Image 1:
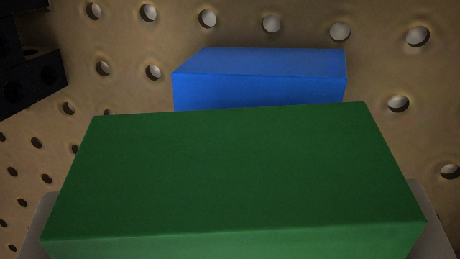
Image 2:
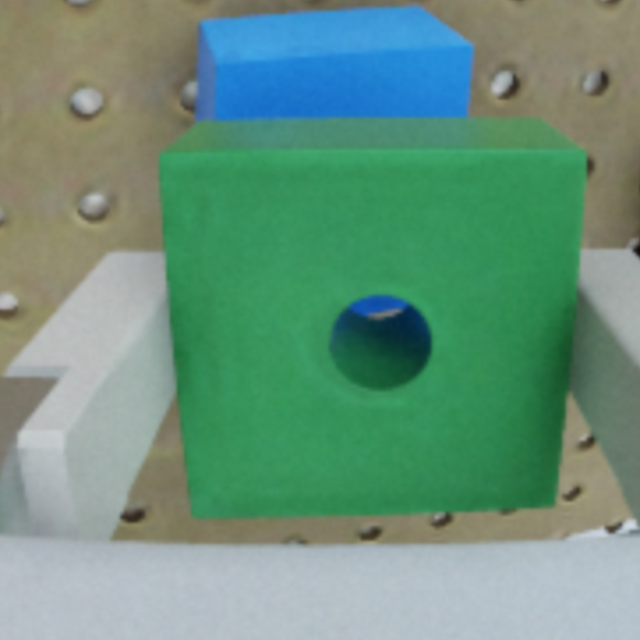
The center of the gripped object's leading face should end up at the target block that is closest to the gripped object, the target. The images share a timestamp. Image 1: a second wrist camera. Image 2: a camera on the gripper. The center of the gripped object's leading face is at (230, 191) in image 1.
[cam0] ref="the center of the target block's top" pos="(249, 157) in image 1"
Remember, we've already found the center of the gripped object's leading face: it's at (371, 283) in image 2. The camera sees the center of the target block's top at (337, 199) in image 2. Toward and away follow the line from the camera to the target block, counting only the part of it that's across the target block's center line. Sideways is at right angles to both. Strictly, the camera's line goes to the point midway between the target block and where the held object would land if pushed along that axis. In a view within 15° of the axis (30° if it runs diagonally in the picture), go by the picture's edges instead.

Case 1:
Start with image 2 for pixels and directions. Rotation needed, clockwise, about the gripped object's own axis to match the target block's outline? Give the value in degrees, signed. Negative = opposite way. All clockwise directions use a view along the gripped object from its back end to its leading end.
0
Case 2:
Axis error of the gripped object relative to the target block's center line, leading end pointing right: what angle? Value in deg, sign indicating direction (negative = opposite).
+8
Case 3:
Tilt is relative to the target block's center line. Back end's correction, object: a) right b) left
a
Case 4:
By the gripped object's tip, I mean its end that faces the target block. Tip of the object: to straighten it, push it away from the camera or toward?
Toward
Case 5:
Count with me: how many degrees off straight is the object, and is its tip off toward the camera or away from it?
19 degrees, away from the camera.
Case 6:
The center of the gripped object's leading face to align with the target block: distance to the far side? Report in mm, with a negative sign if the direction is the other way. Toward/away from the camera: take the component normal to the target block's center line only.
-4
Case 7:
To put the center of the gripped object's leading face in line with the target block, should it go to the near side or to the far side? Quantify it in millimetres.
near side, 4 mm
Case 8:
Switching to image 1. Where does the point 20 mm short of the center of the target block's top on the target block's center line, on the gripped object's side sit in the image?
(235, 192)
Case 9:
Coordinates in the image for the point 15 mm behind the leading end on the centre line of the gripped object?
(232, 240)
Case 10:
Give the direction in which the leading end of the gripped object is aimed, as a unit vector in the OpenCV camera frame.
[-0.02, -0.66, 0.75]
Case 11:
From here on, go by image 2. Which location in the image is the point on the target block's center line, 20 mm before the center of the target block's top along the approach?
(364, 246)
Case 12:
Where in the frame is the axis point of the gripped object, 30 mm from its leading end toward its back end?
(373, 347)
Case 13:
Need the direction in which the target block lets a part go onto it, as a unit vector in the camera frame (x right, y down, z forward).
[-0.31, -0.53, 0.79]
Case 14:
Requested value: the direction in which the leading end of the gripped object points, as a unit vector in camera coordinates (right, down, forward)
[-0.04, -0.34, 0.94]
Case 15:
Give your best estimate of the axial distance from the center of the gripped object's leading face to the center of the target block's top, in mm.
25 mm
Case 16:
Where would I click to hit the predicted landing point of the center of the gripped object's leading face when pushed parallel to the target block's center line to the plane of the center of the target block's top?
(336, 219)
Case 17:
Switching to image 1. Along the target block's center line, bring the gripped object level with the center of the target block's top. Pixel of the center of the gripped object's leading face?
(249, 145)
